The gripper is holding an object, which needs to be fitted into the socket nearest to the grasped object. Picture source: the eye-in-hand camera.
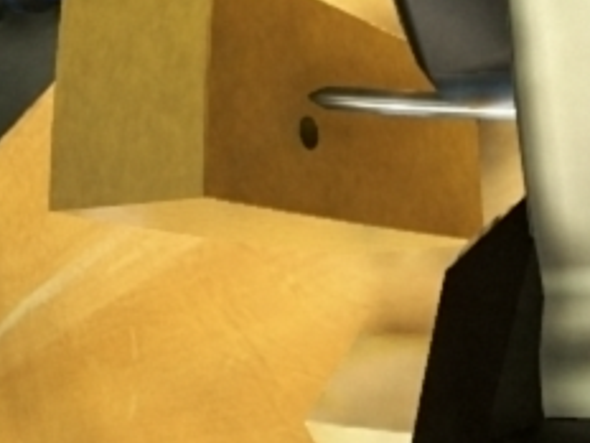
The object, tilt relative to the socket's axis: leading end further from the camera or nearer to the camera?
Further
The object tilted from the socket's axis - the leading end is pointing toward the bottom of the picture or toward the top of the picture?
Up
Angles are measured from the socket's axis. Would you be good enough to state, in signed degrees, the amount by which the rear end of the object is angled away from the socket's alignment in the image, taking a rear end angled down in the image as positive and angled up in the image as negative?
+9°
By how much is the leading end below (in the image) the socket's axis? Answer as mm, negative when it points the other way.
-6.7
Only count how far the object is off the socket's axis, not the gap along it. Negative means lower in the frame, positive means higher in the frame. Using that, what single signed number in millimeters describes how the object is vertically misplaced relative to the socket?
+6.7 mm
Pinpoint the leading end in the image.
(311, 97)
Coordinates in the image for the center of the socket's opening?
(309, 132)
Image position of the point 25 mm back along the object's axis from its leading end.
(413, 99)
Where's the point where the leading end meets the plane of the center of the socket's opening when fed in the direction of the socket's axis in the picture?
(304, 98)
